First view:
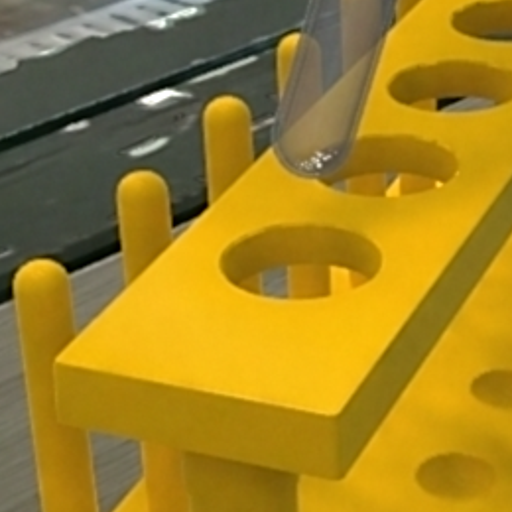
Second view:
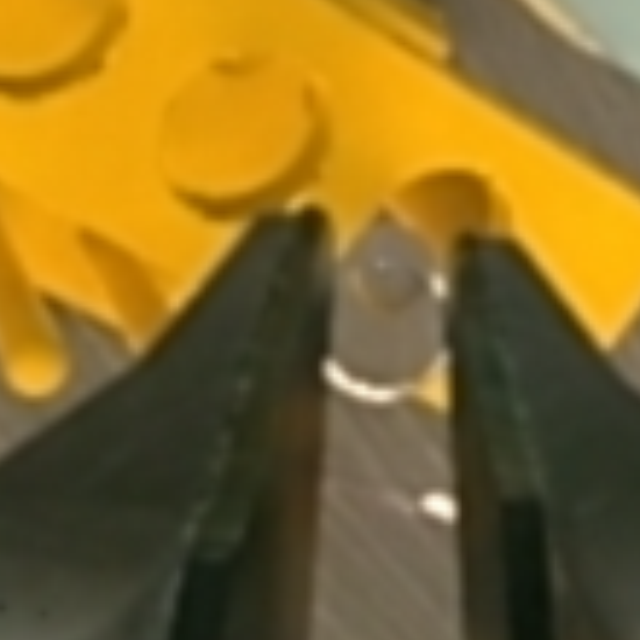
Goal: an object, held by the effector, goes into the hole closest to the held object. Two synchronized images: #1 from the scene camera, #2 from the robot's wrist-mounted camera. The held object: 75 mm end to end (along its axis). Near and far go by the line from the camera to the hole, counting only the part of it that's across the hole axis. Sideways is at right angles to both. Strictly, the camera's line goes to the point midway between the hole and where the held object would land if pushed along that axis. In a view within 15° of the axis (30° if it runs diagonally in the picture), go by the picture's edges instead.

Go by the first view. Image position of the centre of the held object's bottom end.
[300, 177]
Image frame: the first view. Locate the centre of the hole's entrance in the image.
[302, 259]
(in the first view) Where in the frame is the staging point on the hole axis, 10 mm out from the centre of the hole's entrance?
[298, 192]
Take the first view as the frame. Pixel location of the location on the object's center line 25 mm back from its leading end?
[352, 4]
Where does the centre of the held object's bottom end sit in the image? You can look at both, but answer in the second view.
[390, 268]
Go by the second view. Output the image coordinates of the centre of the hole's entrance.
[439, 246]
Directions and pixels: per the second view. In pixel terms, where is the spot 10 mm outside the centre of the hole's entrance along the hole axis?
[473, 282]
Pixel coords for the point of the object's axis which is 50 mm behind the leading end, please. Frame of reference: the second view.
[386, 301]
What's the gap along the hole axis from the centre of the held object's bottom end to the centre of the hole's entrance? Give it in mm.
7.3 mm
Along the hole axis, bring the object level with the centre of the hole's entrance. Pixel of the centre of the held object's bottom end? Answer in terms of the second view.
[367, 241]
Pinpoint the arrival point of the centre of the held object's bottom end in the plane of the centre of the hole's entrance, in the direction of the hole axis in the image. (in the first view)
[302, 224]
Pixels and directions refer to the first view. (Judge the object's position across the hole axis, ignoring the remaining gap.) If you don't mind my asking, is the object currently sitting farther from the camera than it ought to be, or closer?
farther
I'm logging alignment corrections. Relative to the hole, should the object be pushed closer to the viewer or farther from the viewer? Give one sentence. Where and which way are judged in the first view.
It should be pushed closer to the viewer.
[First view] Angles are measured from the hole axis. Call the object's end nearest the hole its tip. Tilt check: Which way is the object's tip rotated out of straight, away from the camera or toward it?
The tip is rotated 29° toward the camera.
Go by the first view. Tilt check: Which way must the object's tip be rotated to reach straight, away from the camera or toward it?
The tip must be rotated 29° away from the camera.
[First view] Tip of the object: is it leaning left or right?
Left.
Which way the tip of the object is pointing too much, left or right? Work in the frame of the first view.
It points too much to the left.
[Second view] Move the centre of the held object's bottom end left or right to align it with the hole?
Right
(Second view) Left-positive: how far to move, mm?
-6.3 mm
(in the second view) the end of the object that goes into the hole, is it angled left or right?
right
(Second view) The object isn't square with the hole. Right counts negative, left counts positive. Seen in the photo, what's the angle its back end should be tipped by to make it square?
-2°
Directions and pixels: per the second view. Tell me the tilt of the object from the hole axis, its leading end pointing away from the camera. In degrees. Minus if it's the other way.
35
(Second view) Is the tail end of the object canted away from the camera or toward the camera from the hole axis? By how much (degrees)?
Toward, 35 degrees
